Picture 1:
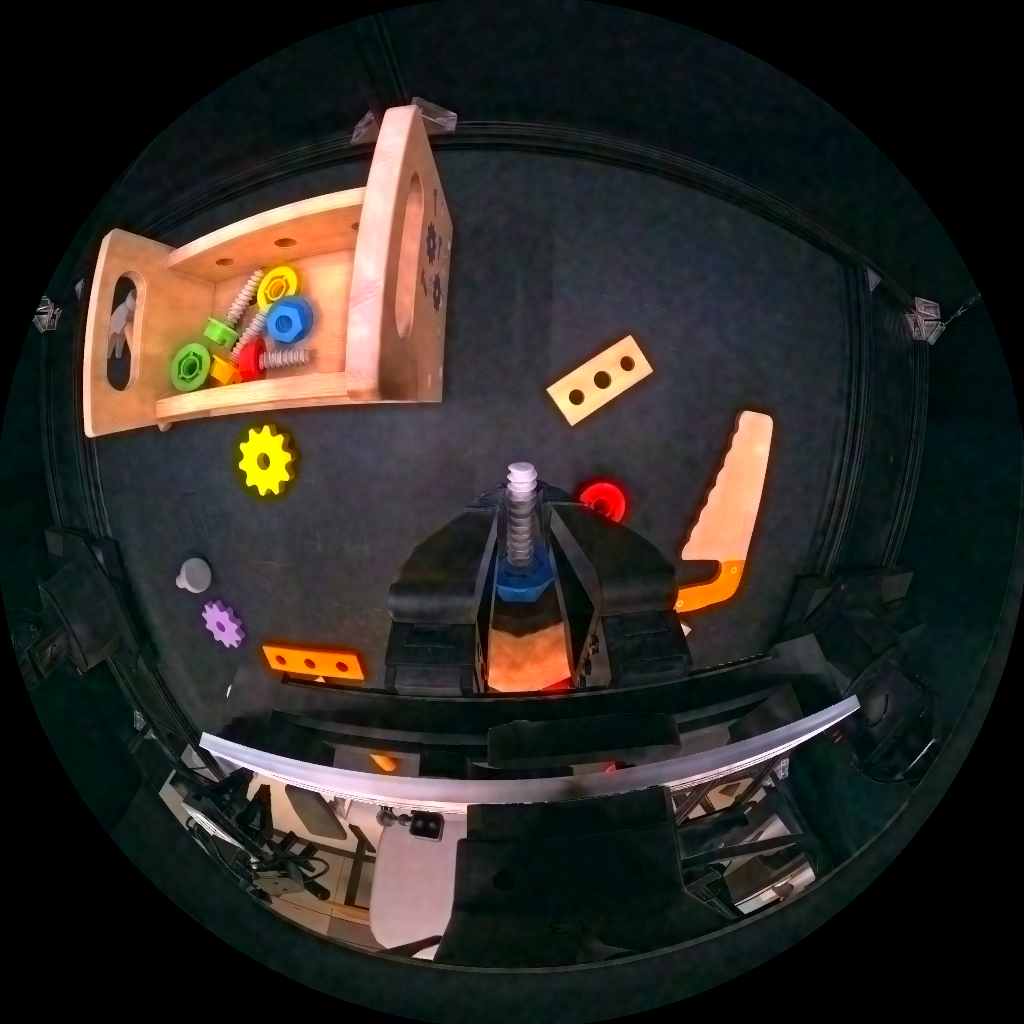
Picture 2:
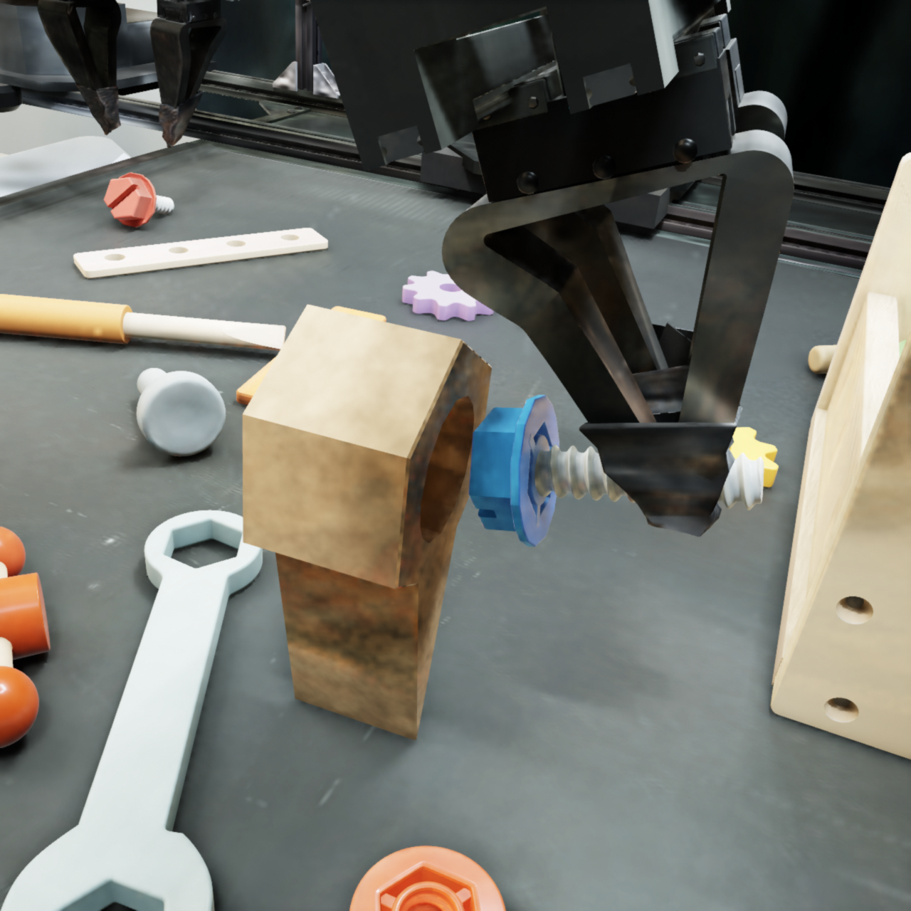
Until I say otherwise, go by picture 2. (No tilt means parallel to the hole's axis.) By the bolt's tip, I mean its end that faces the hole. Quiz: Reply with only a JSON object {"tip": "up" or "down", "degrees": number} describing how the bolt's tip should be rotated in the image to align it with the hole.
{"tip": "up", "degrees": 11}
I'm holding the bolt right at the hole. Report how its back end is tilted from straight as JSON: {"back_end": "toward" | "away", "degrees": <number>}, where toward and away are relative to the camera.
{"back_end": "toward", "degrees": 7}
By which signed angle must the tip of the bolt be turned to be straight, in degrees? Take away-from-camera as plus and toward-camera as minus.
-7°
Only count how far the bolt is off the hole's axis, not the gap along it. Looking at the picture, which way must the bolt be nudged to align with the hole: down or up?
Down
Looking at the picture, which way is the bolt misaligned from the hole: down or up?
Up
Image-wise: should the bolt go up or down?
Down
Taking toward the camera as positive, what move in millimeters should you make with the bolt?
-1 mm
